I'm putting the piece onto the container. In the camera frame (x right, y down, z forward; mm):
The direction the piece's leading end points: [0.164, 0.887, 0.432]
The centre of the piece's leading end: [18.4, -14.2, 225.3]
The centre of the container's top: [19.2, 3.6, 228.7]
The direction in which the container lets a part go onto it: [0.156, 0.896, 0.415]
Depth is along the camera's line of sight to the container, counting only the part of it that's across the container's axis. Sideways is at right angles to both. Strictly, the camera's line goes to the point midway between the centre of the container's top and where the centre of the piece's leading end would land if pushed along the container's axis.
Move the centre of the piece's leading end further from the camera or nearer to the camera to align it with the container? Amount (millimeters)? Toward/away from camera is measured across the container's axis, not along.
4.5 mm nearer

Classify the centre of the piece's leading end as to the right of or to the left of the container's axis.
Right

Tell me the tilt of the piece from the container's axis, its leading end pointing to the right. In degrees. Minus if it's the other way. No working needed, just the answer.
0

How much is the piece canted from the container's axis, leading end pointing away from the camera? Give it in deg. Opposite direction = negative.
1
